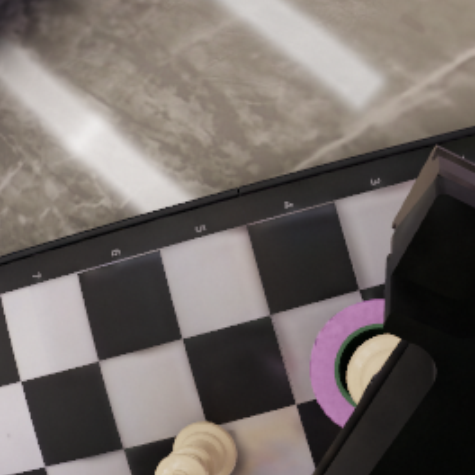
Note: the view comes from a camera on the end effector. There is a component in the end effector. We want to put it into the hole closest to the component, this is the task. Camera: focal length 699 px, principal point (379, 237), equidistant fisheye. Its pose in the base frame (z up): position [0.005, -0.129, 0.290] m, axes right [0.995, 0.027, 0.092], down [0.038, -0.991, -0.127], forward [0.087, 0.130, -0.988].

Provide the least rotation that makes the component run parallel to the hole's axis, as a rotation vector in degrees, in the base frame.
[-9, -5, 0]
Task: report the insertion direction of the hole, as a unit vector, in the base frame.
[0.00, 0.00, -1.00]
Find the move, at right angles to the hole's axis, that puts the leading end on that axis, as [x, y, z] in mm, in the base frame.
[-0.3, 0.2, 0.0]
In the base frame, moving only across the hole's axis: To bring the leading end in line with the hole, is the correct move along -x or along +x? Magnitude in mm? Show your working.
Move right ≈ -0.3 mm, along [1.00, 0.03, 0.00]
Move down in the image ≈ -0.2 mm, along [0.03, -1.00, 0.00]
x: -0.3 × 1.0 + -0.2 × 0.03 = -0.3 mm
Answer: -x, 0.3 mm
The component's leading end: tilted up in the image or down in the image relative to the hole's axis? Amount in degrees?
Can't tell exactly from this view: somewhere between 22 deg up and 27 deg down. I'd look again from closer, or from another side.
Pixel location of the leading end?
(388, 374)
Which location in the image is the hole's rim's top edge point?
(380, 327)
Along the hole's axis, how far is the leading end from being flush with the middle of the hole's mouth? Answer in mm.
Hard to tell when looking along the axis: about 9 to 33 mm. A side view would settle it.
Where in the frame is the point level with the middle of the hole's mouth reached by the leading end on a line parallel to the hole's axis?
(381, 369)
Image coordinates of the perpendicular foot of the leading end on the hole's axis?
(386, 373)
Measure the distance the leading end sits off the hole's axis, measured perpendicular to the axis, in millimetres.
0.4 mm
